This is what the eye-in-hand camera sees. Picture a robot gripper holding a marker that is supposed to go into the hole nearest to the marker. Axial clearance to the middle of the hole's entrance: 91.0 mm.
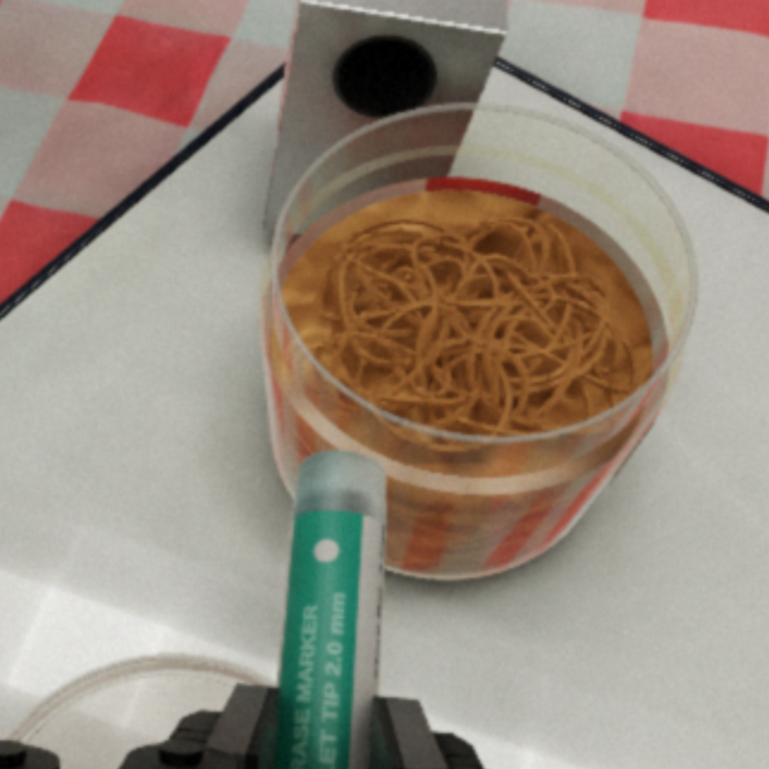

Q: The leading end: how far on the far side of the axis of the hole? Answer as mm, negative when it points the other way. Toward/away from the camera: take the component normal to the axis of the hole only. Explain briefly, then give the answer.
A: Leading end at (342, 465), hole at (384, 78)
Gap along the axis ≈ 91.0 mm
Pushed straight in, it lands at (370, 93)
Its miss has a component of 14.9 px further from the camera
Scale that way ≈ 3.67 px/mm
Offset = 14.9 / 3.67 = 4.1 mm
So: 4.1
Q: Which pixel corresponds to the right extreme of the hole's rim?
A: (431, 80)
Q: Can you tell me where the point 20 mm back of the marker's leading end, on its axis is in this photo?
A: (335, 572)
